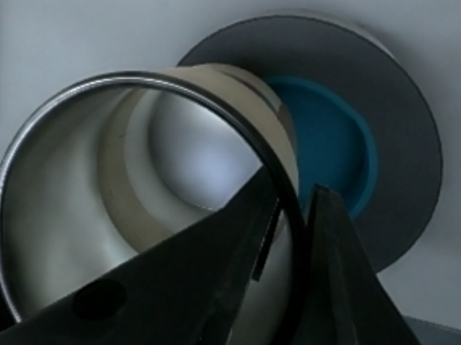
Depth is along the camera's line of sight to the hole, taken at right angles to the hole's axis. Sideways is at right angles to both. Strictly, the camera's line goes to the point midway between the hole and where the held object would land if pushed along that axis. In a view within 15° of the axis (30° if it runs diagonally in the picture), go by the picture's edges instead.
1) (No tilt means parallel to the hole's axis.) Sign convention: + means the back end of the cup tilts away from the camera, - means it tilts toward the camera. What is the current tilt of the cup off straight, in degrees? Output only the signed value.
-8.3
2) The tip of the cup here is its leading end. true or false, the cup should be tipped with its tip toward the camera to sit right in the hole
true
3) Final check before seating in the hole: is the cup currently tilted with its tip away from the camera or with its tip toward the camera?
It is tilted with its tip 8.3° away from the camera.
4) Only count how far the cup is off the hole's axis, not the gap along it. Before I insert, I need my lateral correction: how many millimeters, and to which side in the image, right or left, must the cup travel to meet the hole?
30.2 mm, right
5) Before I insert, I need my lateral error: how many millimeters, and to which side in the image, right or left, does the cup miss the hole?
30.2 mm, left
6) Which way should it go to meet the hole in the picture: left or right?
Right
